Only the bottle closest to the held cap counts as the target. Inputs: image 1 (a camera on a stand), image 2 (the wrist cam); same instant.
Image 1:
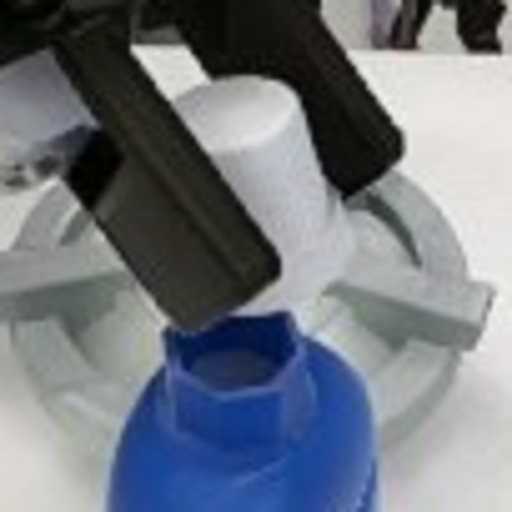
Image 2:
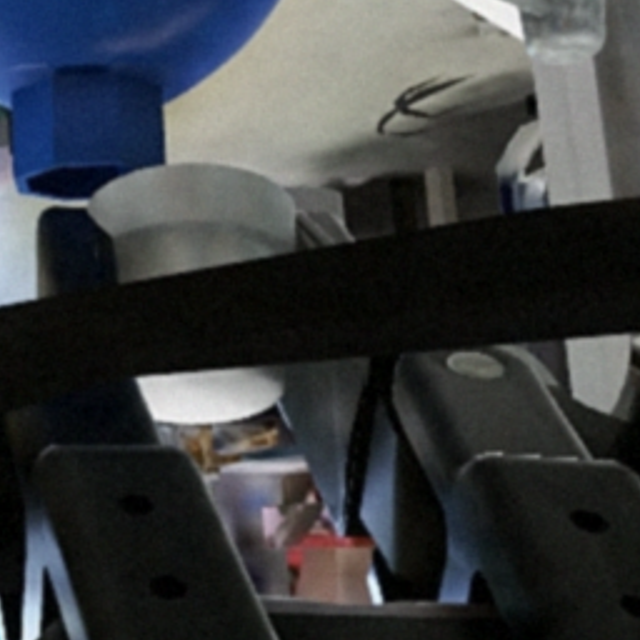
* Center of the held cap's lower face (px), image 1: [263, 257]
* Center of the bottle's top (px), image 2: [90, 182]
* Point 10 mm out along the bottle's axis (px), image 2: [93, 261]
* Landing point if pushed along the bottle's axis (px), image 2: [185, 173]
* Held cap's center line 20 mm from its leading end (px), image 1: [232, 133]
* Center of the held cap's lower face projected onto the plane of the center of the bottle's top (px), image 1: [262, 283]
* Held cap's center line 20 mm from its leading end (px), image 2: [198, 367]
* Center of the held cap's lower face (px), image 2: [188, 212]
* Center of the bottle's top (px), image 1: [233, 342]
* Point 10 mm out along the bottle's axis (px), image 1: [232, 290]
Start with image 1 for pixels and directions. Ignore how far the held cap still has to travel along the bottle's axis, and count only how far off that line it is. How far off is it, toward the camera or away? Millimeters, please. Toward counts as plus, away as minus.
-11.2 mm
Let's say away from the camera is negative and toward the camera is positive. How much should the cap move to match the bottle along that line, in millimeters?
+11.2 mm
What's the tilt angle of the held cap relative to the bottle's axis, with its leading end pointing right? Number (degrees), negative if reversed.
13
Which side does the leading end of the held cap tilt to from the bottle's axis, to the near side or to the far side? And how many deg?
Near side, 8 degrees
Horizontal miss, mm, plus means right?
4.0 mm
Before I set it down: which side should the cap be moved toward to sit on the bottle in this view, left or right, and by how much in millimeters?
Left, 4.0 millimeters
